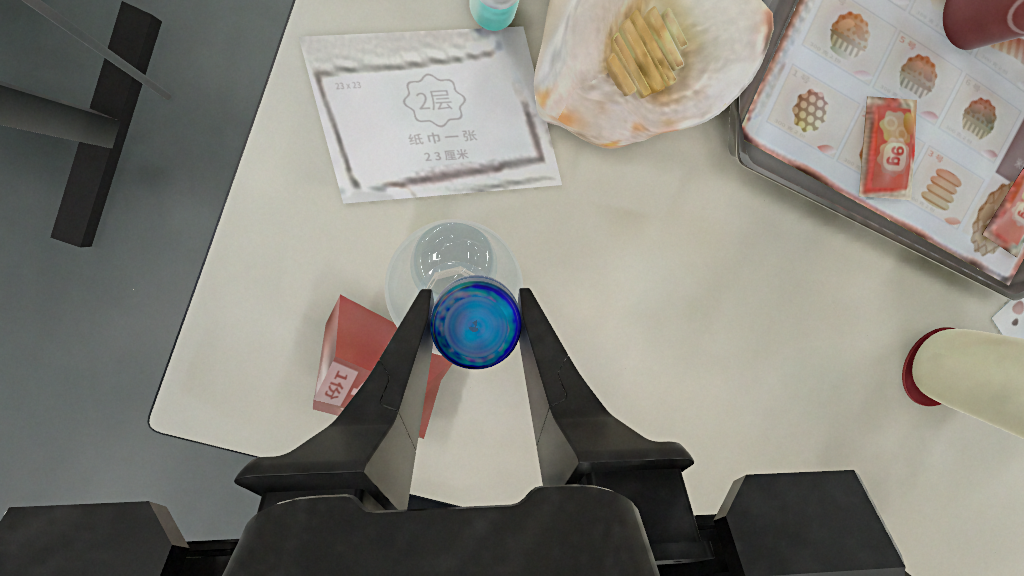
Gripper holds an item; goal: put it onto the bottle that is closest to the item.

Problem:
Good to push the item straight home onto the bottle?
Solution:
Not yet. Tilt the item's tail end 4 degrees to the right, pivoting on its leading end. Move the item 7 mm to the left and 4 mm toward the top of the picture. Then guide it straight on.
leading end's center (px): (476, 316)
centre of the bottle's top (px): (456, 304)
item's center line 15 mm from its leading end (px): (476, 327)
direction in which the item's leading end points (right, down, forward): [-0.08, -0.17, 0.98]
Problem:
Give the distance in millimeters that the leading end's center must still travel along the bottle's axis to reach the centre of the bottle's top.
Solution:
Unclear when looking along the axis: about 0 to 10 mm. A look from the side would help.
